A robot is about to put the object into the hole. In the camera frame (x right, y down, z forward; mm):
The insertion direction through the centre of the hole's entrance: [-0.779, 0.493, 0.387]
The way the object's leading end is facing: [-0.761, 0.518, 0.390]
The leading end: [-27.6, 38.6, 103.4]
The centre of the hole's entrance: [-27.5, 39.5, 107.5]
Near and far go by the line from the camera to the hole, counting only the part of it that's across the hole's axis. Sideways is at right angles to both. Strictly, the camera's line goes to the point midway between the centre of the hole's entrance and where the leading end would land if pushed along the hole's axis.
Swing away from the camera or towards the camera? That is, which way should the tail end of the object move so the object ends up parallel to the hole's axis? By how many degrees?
Away, 1 deg
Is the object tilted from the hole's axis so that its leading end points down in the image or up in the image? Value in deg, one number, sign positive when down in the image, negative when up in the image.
+2
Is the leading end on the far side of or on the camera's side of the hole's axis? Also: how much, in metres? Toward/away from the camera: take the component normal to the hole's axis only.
Camera's side, 0.004 m
